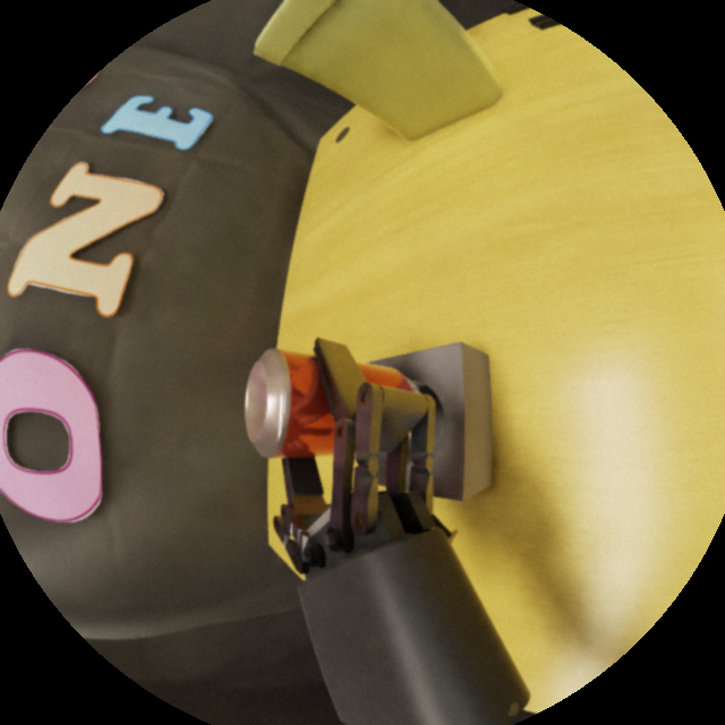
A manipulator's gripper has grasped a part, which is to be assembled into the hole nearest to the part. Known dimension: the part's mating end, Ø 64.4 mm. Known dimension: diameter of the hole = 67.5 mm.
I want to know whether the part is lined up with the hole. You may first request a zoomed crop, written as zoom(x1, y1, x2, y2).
zoom(170, 290, 500, 620)
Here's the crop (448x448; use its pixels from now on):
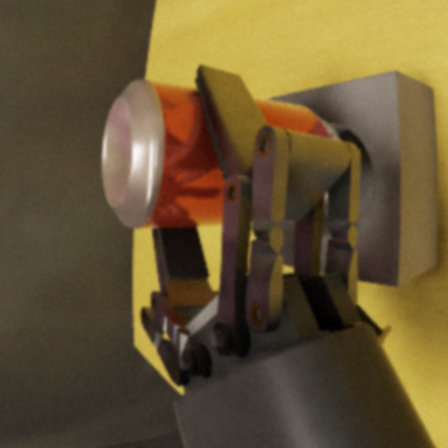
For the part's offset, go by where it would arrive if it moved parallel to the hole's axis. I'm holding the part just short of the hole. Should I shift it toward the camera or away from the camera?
I should shift it toward the camera.
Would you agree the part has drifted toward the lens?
No
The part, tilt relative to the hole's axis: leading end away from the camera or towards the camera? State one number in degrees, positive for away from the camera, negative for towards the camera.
-4
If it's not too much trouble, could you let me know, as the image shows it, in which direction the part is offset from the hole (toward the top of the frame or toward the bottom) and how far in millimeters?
Toward the top of the frame, 11 mm
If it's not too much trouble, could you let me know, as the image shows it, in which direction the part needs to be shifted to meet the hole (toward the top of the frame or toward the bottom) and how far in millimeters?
Toward the bottom of the frame, 11 mm
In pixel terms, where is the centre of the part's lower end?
(310, 162)
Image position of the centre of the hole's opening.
(324, 180)
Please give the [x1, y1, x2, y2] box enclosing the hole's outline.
[283, 123, 373, 237]
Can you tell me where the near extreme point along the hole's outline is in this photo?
(373, 181)
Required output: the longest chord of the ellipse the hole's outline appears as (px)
114
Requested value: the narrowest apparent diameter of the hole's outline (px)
90
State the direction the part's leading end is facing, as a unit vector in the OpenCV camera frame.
[0.79, 0.14, 0.60]
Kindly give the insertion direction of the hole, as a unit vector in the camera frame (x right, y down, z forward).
[0.75, 0.15, 0.65]
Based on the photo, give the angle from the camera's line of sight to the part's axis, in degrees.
44
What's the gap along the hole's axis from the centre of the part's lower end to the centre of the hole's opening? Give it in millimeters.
4 mm
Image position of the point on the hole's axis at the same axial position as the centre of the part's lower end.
(319, 180)
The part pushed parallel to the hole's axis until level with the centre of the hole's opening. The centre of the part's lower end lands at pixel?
(314, 162)
